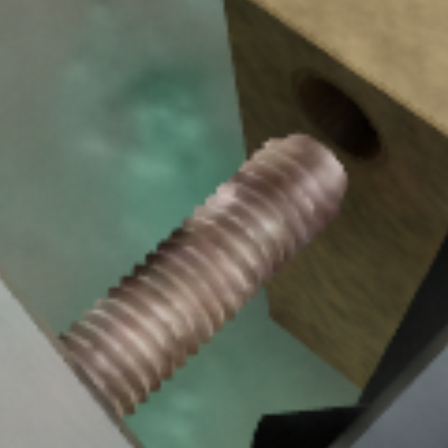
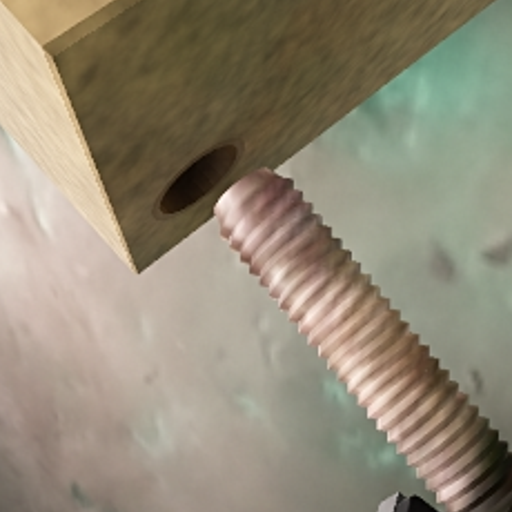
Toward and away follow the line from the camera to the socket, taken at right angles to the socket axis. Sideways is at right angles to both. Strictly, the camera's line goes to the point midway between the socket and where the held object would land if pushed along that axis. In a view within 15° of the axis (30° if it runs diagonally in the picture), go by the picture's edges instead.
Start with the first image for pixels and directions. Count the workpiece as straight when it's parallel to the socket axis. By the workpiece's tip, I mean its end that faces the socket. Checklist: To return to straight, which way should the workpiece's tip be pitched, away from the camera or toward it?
The tip should be pitched 3.1° toward the camera.
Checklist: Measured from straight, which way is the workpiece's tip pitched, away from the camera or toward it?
The tip is pitched 3.1° away from the camera.
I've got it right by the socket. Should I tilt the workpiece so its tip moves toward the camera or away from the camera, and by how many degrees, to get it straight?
Tip toward the camera, 3.1°
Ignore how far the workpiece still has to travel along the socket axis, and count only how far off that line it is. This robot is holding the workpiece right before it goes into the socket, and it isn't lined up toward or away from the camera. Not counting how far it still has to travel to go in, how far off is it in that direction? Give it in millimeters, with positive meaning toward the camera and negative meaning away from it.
-2.4 mm
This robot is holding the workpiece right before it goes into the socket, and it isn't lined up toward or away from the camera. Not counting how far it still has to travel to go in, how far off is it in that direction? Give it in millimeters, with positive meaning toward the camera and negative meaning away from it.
-2.4 mm
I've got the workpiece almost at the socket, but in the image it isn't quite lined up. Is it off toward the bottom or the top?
bottom
